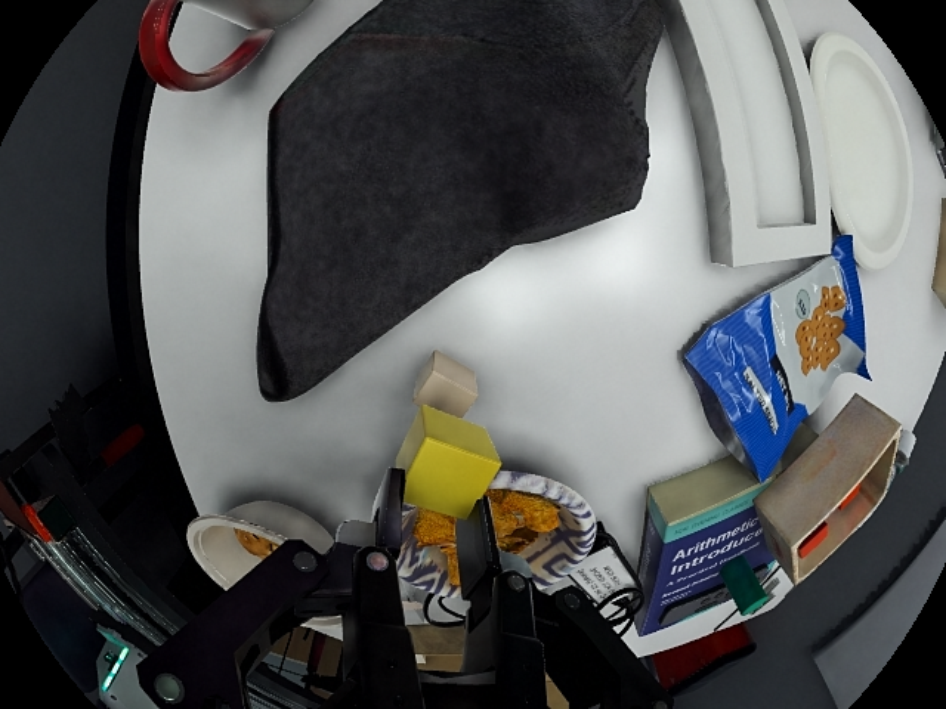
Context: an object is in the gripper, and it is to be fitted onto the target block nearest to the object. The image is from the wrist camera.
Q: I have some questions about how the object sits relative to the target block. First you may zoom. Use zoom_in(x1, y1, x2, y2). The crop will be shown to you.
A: zoom_in(350, 320, 530, 500)
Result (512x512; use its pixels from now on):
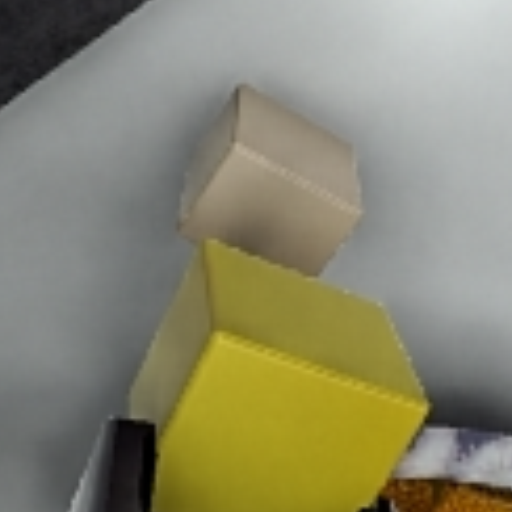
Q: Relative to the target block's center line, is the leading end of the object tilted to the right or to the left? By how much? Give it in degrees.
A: Left, 6°
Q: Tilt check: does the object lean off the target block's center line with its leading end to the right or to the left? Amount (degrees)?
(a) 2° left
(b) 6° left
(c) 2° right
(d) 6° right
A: b
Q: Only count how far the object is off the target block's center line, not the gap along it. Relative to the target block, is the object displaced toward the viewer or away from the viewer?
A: Away from the viewer
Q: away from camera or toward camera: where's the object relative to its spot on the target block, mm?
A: away from camera, 2.2 mm
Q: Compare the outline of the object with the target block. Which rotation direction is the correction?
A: Clockwise
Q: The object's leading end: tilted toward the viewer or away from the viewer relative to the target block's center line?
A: Away
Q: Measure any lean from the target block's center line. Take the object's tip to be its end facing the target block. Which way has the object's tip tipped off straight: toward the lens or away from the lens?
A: Away from the lens, by 7°.
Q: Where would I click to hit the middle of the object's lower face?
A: (255, 351)
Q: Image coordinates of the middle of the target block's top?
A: (268, 225)
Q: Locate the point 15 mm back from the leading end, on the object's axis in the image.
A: (262, 404)
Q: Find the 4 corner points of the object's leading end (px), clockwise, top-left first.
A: (202, 233), (386, 304), (303, 453), (127, 393)
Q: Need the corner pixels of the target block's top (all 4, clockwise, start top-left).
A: (233, 141), (365, 215), (301, 302), (172, 234)
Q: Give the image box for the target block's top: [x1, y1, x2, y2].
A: [172, 141, 365, 302]
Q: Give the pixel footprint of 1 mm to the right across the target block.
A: 5.6
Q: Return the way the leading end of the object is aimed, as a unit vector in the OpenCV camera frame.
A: [-0.14, -0.26, 0.95]
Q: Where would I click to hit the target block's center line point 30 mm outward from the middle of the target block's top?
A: (258, 321)
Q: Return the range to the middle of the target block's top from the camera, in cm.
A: 18.1 cm
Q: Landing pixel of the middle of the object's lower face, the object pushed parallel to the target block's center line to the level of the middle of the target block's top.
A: (266, 236)
